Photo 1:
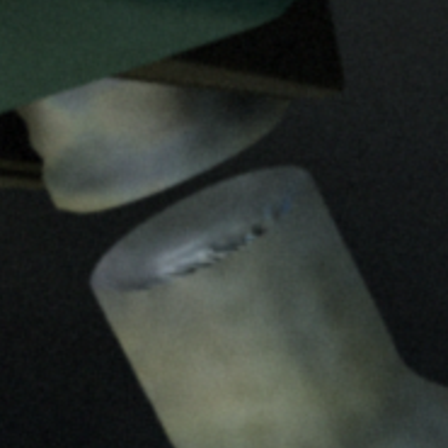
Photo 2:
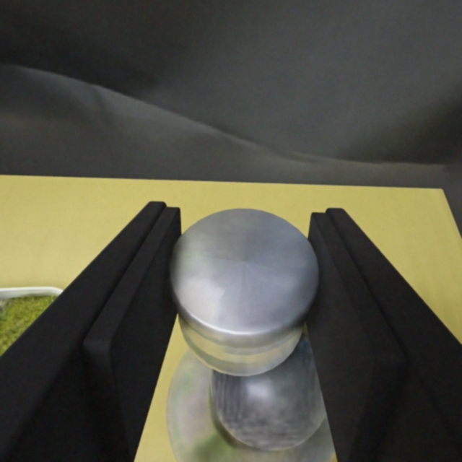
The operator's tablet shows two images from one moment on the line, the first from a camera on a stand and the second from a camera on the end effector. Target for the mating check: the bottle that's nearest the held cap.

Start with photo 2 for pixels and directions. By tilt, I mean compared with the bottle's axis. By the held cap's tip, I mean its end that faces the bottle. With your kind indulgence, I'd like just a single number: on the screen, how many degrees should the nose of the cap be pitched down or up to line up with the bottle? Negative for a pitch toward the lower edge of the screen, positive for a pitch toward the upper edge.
+6.8°
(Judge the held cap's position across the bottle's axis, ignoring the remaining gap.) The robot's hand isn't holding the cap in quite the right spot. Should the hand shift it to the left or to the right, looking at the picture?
It should shift it to the right.
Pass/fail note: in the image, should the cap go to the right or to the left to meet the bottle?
To the right
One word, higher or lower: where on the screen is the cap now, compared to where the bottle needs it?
higher
